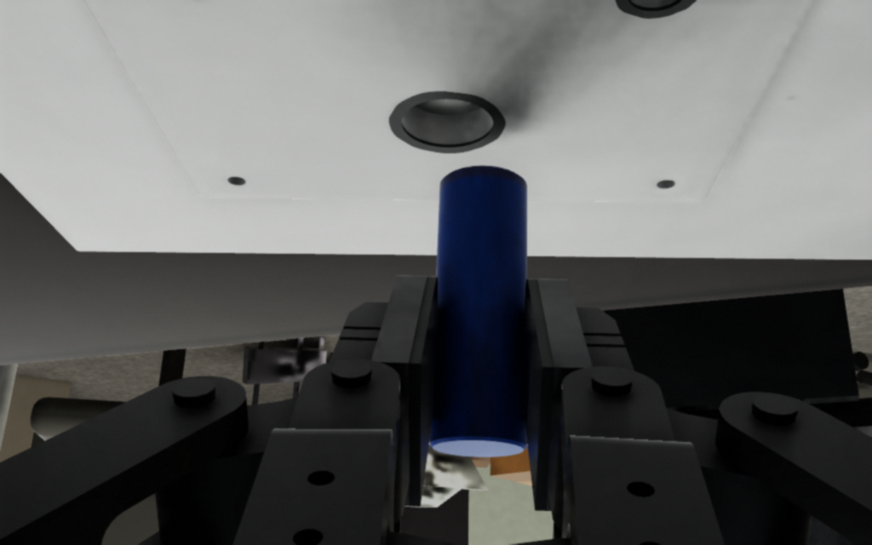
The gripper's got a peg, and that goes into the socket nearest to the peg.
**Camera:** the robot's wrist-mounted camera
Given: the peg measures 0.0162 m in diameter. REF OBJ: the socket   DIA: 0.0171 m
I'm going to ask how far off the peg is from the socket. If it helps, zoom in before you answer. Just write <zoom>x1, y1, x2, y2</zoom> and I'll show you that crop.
<zoom>290, 40, 750, 500</zoom>
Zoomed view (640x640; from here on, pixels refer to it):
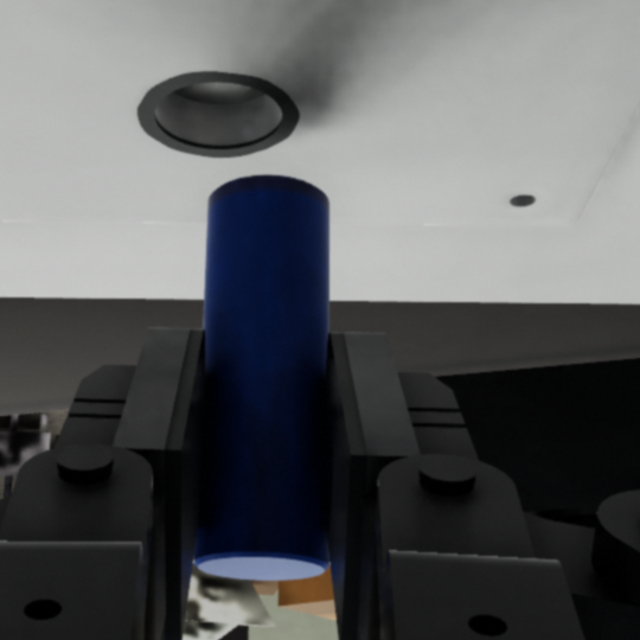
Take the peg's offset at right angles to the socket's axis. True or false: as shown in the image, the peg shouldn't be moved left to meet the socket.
False
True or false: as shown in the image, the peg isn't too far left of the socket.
True
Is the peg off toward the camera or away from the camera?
away from the camera
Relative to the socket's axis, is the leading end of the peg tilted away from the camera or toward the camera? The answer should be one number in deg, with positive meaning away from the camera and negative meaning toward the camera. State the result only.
-1
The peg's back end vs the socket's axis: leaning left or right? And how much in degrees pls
1 degree left
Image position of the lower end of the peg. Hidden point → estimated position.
[268, 201]
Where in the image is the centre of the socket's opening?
[218, 117]
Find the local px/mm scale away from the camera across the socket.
3.9
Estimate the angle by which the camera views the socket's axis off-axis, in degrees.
59
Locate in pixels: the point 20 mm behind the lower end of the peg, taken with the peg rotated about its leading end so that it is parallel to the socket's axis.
[267, 341]
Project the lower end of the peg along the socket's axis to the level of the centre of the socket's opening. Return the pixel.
[269, 130]
